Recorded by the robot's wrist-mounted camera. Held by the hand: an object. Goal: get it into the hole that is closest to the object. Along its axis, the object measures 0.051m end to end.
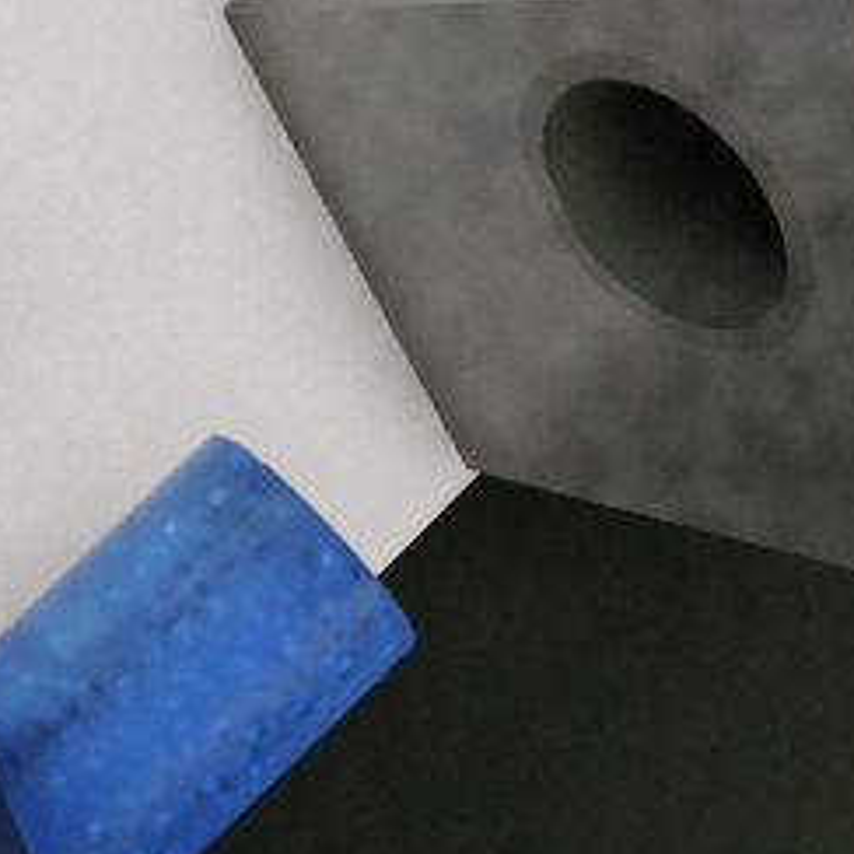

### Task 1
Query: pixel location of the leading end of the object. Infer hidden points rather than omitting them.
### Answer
[322, 530]

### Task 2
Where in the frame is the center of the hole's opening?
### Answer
[660, 209]

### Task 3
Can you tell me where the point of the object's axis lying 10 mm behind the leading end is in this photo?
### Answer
[177, 668]

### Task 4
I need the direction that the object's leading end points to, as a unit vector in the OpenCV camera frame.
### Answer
[0.72, -0.69, 0.09]

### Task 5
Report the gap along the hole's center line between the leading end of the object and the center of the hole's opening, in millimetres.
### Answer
27.1

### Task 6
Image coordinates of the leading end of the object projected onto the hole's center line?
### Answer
[325, 534]

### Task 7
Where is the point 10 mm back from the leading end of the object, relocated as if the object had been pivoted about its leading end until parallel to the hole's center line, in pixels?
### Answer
[182, 665]

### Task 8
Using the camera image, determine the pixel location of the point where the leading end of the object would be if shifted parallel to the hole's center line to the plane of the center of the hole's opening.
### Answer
[657, 205]

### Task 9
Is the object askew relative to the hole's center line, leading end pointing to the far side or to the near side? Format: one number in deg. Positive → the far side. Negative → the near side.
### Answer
-13

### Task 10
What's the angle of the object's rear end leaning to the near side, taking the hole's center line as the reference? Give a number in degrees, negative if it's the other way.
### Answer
-13

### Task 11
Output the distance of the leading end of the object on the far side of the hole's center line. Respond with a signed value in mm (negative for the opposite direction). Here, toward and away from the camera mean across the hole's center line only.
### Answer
-0.1

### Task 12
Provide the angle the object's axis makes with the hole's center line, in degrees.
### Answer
13
